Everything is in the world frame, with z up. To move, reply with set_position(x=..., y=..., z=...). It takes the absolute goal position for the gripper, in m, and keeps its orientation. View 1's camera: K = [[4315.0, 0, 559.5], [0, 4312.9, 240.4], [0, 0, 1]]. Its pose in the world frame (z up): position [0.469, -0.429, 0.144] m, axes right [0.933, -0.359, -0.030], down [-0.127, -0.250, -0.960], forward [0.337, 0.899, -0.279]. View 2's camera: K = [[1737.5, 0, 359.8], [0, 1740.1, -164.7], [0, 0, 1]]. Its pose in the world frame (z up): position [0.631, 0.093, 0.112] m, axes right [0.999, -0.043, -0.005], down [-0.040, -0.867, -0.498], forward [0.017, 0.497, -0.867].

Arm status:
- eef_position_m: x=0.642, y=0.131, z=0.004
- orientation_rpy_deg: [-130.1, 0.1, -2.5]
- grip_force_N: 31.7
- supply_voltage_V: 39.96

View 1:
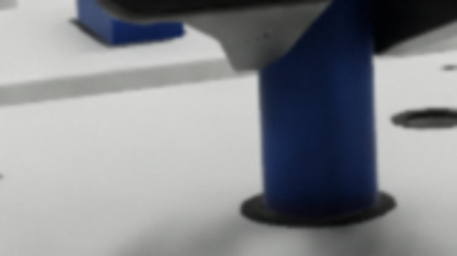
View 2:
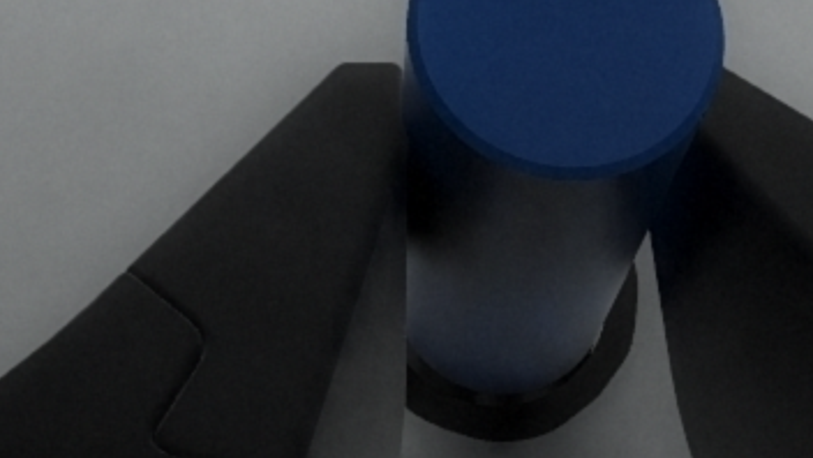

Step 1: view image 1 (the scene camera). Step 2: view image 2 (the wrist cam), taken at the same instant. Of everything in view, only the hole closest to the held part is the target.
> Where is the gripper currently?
x=0.642, y=0.131, z=0.004
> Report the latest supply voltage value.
39.96 V
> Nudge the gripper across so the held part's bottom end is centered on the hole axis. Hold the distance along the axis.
set_position(x=0.642, y=0.131, z=0.004)
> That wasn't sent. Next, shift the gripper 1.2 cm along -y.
set_position(x=0.642, y=0.119, z=0.004)
